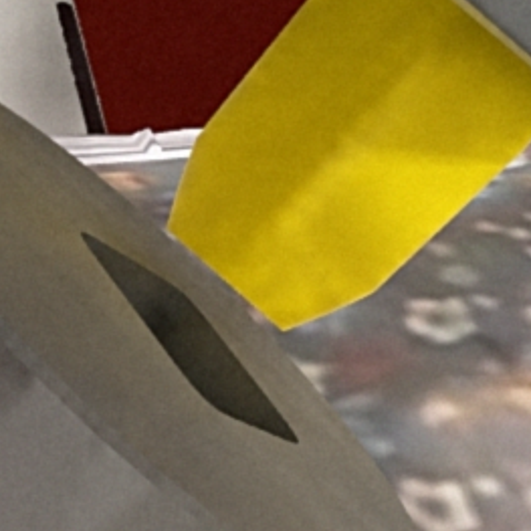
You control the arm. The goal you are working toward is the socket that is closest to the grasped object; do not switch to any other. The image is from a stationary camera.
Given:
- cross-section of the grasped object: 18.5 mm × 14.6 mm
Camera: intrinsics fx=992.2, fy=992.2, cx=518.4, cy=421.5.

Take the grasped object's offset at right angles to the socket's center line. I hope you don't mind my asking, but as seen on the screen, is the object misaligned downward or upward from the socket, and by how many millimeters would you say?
Upward, 2 mm

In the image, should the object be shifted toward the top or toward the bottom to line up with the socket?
Toward the bottom

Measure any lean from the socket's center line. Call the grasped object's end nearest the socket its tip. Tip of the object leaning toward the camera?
Yes

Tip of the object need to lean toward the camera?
No

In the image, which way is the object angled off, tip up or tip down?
Tip down

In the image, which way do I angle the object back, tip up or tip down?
Tip up
